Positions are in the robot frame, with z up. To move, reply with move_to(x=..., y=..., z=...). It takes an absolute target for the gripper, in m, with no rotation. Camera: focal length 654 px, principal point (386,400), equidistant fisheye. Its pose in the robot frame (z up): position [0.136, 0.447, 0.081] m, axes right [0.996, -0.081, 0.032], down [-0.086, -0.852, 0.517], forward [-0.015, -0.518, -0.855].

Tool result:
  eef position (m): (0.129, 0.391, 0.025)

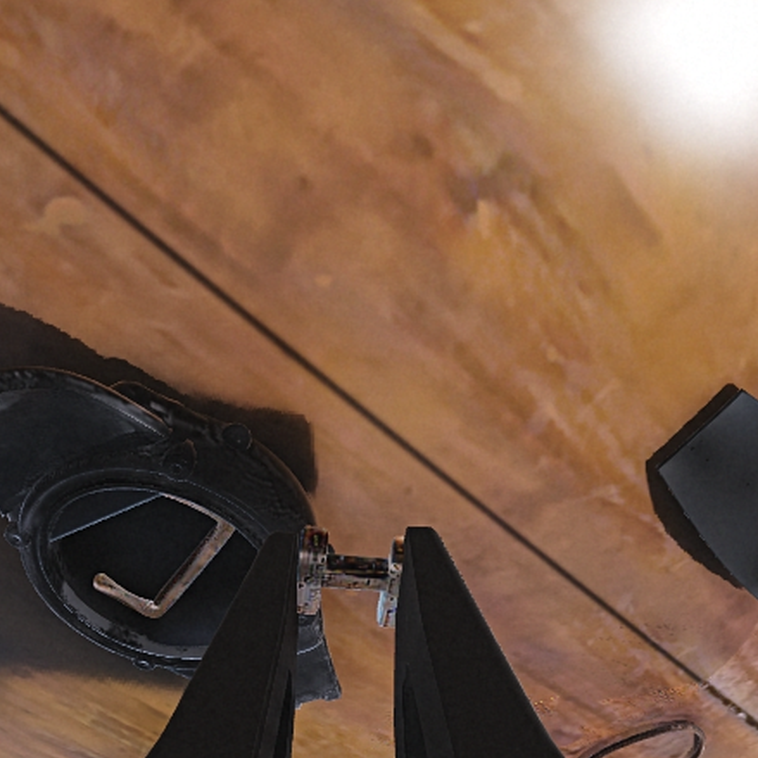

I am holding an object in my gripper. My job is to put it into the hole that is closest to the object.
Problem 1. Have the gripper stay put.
move_to(x=0.129, y=0.391, z=0.025)

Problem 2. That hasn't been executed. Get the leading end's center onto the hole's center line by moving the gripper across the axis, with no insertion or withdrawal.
move_to(x=0.098, y=0.382, z=0.025)
